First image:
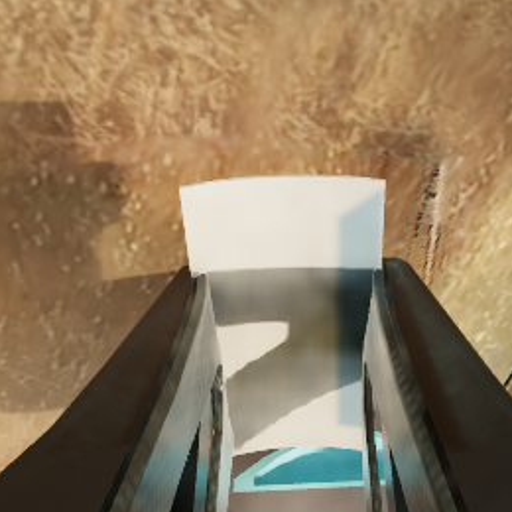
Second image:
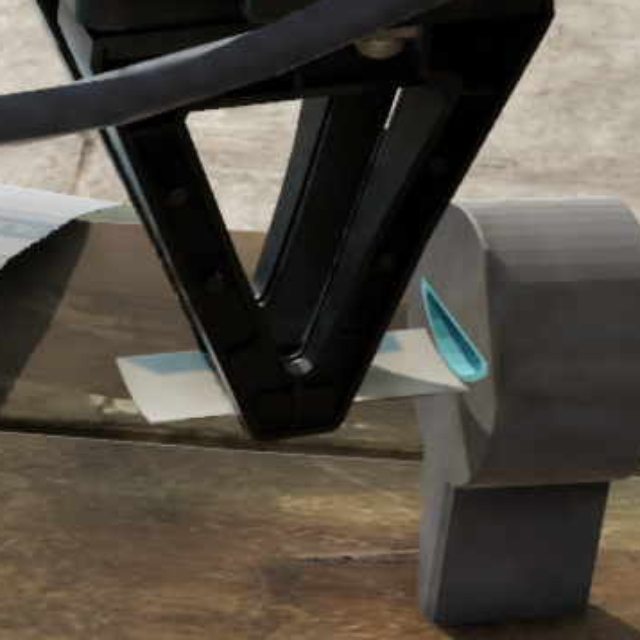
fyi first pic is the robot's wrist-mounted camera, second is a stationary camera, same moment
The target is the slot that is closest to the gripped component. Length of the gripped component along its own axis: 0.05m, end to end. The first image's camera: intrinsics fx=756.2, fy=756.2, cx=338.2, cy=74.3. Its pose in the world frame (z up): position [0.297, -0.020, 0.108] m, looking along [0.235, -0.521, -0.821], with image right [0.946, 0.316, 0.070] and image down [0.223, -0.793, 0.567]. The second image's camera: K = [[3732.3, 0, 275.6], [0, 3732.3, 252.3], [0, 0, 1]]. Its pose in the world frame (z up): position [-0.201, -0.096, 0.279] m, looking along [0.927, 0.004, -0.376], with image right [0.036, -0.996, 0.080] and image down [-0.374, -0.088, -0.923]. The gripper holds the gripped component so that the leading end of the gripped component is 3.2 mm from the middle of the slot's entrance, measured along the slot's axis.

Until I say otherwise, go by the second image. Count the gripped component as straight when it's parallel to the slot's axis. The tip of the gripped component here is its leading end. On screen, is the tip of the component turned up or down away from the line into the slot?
up

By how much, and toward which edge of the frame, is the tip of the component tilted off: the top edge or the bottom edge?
3.3° toward the top edge

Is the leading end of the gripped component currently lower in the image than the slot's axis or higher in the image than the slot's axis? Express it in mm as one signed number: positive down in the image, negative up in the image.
3.0

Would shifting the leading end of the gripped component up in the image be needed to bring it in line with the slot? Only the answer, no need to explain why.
Yes

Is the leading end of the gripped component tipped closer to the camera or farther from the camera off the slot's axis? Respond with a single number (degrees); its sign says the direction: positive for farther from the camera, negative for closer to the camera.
-1.0

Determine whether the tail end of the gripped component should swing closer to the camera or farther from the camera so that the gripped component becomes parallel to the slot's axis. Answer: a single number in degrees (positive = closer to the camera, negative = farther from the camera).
1.0

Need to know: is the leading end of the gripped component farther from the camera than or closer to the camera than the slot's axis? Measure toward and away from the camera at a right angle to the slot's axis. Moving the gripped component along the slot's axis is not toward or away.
Closer

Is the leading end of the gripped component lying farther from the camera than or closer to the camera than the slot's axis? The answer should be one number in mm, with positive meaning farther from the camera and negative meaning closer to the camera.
-7.2
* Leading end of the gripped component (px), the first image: (295, 450)
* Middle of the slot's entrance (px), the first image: (348, 457)
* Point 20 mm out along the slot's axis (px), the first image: (351, 376)
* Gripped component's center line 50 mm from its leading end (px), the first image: (283, 179)
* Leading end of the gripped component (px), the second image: (447, 363)
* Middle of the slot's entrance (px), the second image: (451, 344)
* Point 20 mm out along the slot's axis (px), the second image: (329, 348)
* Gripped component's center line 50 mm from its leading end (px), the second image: (133, 395)
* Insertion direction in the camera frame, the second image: [0.96, -0.03, 0.28]
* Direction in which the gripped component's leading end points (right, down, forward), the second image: [0.96, -0.09, 0.26]
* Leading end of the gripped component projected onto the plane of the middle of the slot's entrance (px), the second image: (467, 363)
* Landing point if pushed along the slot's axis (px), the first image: (295, 462)
